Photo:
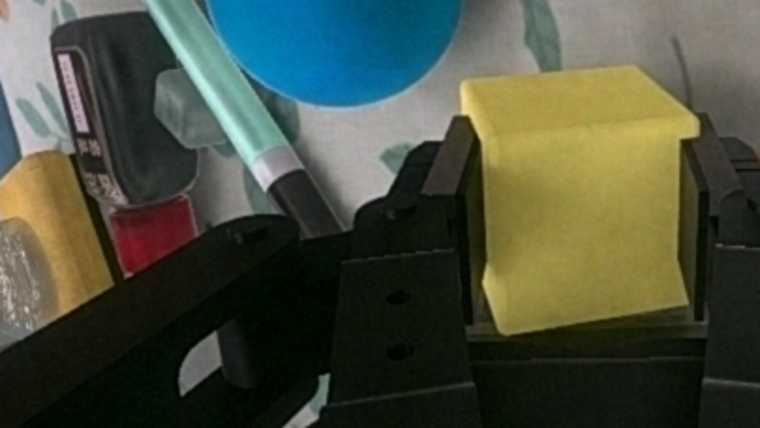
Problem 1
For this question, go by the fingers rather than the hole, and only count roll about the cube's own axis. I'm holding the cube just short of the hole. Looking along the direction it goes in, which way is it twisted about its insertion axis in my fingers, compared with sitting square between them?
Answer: Counterclockwise

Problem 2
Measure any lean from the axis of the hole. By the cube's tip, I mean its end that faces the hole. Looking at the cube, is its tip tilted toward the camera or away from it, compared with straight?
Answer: away

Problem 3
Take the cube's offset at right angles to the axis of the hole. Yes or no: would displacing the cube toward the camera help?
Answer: No

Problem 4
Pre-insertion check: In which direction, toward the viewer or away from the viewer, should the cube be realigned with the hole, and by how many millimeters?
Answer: Away from the viewer, 4.6 mm

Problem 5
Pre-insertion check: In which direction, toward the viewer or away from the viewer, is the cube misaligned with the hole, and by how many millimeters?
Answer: Toward the viewer, 4.6 mm

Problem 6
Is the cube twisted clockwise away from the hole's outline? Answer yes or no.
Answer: No

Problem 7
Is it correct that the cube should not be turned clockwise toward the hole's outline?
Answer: No

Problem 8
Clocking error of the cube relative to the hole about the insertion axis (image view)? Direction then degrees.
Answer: CCW 12 deg
